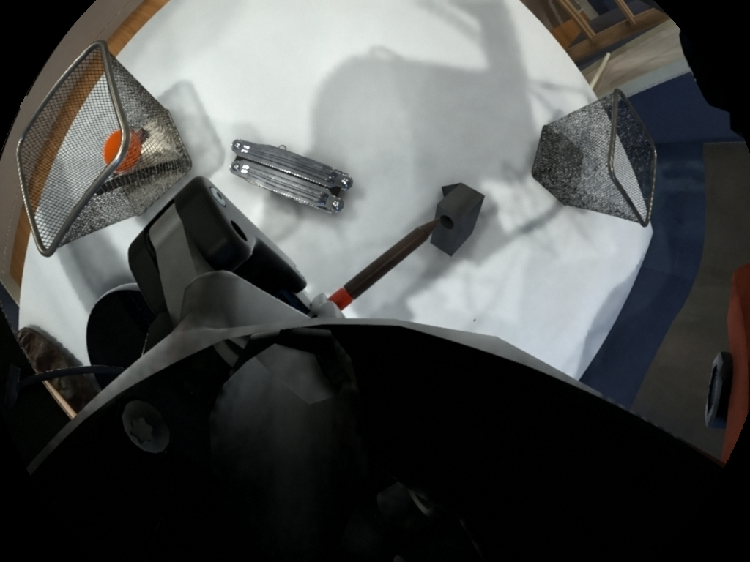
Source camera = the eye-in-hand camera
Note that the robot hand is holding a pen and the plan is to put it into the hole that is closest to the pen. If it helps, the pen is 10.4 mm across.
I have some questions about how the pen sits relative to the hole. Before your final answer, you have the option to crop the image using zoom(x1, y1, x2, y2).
zoom(390, 180, 490, 280)
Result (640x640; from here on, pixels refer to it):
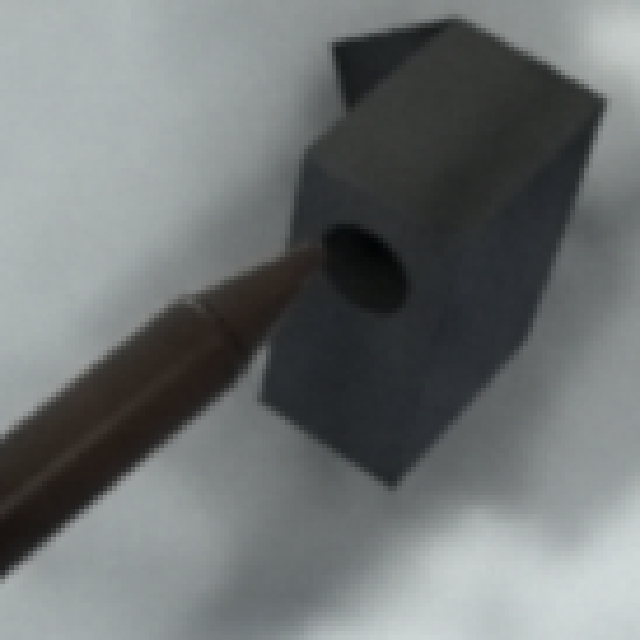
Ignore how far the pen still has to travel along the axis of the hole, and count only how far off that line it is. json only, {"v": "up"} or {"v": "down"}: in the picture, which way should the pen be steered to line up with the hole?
{"v": "down"}
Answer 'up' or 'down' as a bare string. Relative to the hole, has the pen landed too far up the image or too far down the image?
up
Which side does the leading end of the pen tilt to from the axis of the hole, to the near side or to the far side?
Near side
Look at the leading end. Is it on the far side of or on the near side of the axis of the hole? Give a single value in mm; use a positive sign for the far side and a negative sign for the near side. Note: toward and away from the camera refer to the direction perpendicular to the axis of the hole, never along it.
-10
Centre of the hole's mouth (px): (363, 269)
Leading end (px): (319, 248)
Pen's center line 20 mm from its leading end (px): (180, 361)
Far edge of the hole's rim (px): (338, 292)
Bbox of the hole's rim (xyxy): [319, 223, 409, 315]
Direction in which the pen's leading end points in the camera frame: [0.75, -0.62, 0.21]
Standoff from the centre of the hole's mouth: 11 mm
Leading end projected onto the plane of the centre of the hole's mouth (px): (377, 194)
